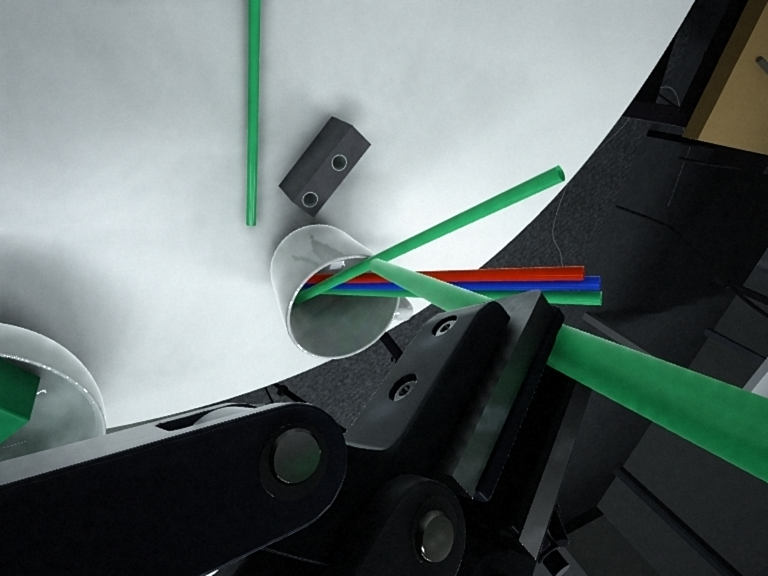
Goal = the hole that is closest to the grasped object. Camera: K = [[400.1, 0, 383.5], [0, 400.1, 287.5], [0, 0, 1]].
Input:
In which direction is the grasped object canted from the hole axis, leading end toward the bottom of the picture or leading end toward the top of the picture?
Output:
down
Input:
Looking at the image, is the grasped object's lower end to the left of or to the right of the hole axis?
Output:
right
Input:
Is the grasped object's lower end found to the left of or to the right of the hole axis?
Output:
right
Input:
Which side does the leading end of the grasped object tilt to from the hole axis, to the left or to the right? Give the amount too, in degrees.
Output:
right, 11 deg
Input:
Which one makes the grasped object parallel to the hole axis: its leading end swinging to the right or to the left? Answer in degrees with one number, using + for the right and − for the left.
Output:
-11
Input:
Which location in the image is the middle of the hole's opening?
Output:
(310, 199)
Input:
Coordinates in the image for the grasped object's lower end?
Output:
(376, 265)
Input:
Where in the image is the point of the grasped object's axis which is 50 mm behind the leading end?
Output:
(401, 276)
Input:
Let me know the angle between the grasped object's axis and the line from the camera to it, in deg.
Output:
14 deg
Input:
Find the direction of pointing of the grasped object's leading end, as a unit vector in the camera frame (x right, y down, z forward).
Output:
[-0.24, -0.15, 0.96]
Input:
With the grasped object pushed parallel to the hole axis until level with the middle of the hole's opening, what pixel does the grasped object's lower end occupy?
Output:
(312, 201)
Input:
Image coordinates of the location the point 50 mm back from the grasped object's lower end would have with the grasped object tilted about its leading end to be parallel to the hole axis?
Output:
(423, 313)
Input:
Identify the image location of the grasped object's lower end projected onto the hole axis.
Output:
(373, 264)
